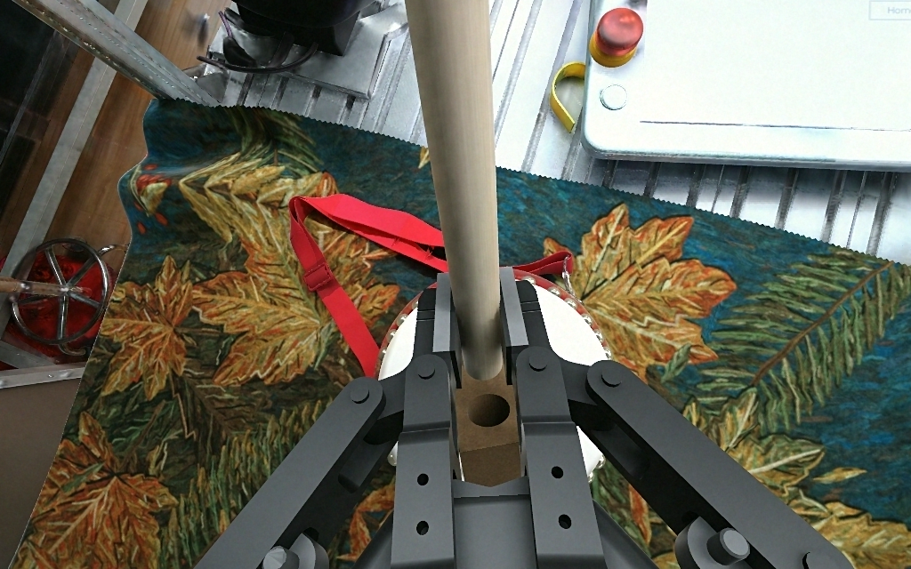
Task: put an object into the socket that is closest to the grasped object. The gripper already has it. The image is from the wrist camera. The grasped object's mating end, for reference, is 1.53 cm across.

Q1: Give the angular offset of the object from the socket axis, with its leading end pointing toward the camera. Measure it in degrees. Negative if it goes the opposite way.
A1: -14
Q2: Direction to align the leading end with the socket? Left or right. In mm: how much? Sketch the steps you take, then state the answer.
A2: Leading end at (483, 366), socket at (488, 409)
Gap along the axis ≈ 24.6 mm
Pushed straight in, it lands at (488, 411)
Its miss has a component of 0.5 px right
Scale that way ≈ 2.34 px/mm
Offset = 0.5 / 2.34 = 0.2 mm
Answer: 0.2 mm left
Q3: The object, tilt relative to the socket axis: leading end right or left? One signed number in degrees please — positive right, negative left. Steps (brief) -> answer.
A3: Leading end at (483, 366)
50 mm back along its center line: (473, 268)
If it were straight, that would be at (469, 250)
The difference has a component of 2.1 px right
At about 3.1 px/mm, that's 2.1 / 3.1 = 0.7 mm
Its rear end leans asin(0.7 / 50) = 1° that way, so its leading end points left
Answer: -1
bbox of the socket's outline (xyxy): [466, 394, 509, 426]
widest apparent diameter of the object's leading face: 38 px
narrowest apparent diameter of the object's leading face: 31 px
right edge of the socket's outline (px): (509, 407)
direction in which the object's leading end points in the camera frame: [0.11, 0.75, 0.65]
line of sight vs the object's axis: 37 degrees
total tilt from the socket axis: 14 degrees
